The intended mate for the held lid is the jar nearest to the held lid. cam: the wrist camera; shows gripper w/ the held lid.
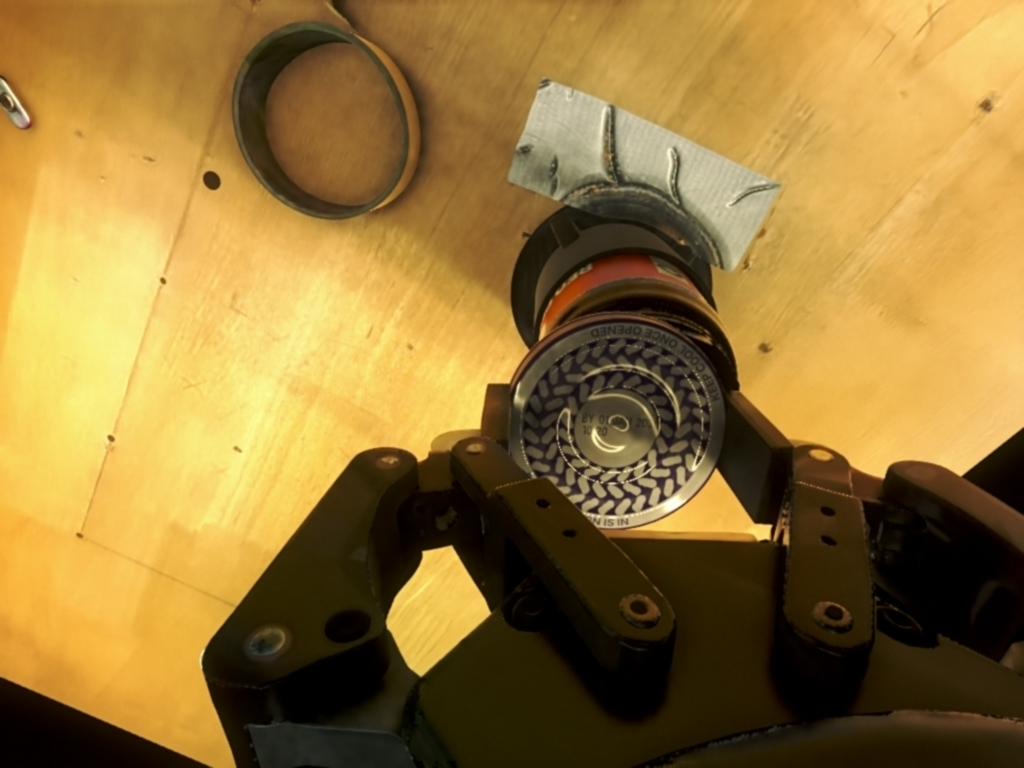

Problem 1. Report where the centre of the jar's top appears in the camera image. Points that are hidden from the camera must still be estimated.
(643, 415)
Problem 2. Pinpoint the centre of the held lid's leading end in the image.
(610, 420)
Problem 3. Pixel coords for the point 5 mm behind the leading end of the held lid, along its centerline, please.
(613, 425)
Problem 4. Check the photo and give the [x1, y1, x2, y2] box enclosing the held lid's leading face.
[502, 311, 719, 518]
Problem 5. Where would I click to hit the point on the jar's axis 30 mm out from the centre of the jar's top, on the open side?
(658, 468)
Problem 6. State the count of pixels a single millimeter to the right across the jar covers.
3.2
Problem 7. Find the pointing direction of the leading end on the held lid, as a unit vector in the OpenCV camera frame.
[0.00, -0.25, 0.97]
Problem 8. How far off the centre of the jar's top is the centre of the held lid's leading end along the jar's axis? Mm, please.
7.3 mm
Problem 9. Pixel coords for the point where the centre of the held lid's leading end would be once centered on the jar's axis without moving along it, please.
(647, 426)
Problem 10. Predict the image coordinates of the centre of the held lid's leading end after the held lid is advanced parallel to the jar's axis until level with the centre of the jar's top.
(608, 408)
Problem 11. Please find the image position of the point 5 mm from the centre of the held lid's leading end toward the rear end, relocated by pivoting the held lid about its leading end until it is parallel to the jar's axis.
(611, 428)
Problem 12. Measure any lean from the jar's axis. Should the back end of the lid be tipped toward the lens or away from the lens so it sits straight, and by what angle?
Away from the lens, 9.1°
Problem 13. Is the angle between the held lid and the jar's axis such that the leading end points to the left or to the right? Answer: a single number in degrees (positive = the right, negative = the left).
-7.5
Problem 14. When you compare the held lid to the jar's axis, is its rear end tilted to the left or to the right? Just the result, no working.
Right
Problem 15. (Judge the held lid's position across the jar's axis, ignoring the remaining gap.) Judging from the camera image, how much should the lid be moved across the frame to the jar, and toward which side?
10.2 mm toward the right
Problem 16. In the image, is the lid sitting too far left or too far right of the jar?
Left
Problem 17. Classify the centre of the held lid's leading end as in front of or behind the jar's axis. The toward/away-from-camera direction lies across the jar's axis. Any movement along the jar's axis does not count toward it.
In front
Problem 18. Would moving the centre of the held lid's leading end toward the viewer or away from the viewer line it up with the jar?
Away
